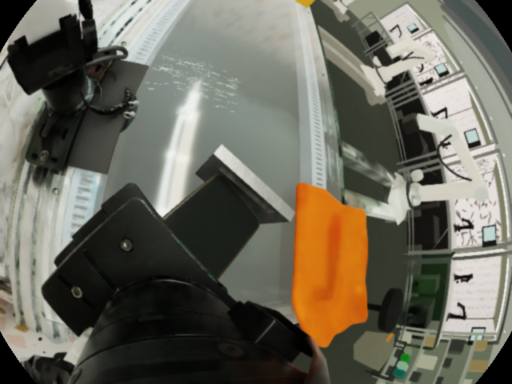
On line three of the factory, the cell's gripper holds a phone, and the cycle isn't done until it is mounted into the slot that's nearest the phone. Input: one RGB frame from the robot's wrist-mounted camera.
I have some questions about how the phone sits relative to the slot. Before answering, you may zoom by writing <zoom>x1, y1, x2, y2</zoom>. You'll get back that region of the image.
<zoom>130, 140, 310, 320</zoom>
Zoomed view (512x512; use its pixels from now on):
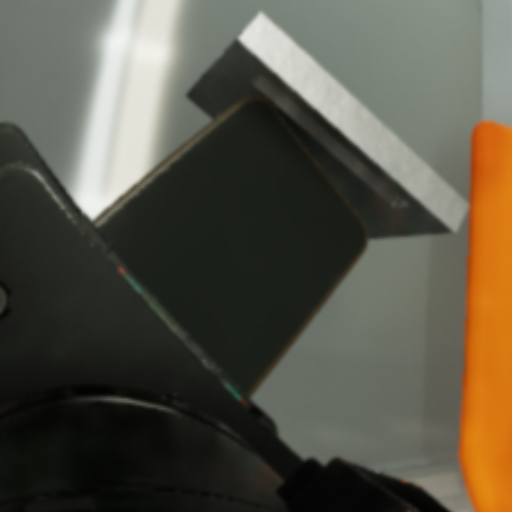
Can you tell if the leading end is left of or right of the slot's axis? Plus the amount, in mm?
left, 1.5 mm
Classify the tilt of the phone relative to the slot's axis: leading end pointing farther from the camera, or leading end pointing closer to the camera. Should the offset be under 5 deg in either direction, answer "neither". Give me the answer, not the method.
farther
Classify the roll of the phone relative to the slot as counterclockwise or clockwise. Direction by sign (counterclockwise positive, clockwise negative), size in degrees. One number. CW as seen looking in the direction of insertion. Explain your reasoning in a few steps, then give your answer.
Across its leading end, its midline runs from [261, 99] to [363, 229]
Matched to the slot, that would run from [261, 99] to [364, 229]
So it's rolled about 1° clockwise
=> -1
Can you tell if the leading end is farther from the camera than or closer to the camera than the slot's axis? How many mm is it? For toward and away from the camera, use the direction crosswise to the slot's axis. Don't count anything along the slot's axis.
farther, 11.4 mm
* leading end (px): [313, 166]
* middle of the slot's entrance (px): [332, 145]
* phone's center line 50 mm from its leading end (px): [233, 248]
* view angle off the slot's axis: 65 deg
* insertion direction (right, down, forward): [0.49, -0.75, 0.44]
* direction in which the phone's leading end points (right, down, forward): [0.51, -0.55, 0.66]
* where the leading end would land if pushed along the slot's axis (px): [322, 153]
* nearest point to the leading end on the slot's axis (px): [323, 159]
